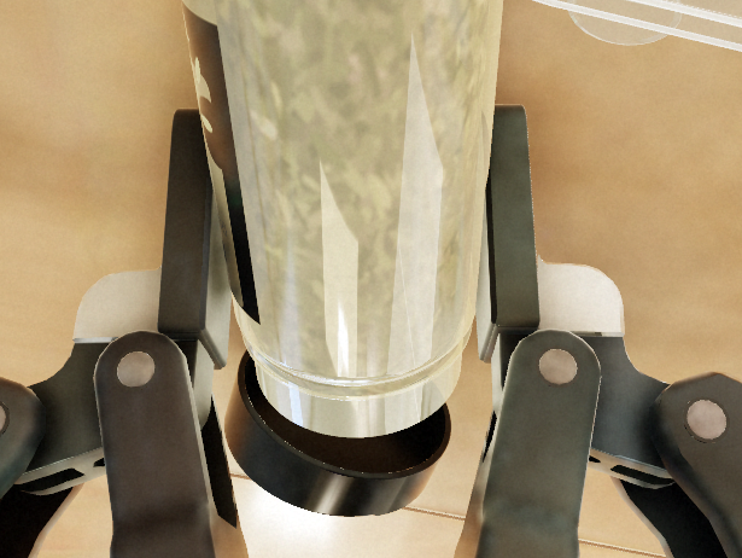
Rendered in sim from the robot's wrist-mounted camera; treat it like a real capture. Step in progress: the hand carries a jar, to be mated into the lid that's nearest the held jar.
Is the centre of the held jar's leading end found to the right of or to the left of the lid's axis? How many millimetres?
Left, 0.6 mm
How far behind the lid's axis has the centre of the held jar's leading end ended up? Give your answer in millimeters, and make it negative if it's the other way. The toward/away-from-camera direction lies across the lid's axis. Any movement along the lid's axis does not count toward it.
-6.7
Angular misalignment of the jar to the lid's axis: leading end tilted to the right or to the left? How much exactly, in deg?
Right, 17°
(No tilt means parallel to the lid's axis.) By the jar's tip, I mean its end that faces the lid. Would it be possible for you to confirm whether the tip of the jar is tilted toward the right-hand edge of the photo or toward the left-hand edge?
It is tilted toward the right-hand edge.
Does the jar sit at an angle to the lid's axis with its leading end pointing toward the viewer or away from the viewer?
Away
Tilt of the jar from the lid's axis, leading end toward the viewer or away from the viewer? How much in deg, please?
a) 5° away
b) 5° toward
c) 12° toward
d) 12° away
d
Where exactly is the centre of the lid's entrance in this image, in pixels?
(347,393)
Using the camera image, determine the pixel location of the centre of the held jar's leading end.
(358,357)
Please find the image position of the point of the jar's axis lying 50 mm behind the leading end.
(348,113)
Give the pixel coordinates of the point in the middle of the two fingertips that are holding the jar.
(353,130)
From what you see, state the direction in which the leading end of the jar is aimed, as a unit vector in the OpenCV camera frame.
[0.03, 0.77, 0.64]
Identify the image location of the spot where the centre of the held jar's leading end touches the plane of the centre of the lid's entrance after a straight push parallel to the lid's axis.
(336,411)
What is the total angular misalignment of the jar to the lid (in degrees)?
21°
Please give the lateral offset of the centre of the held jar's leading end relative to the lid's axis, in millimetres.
6.7 mm
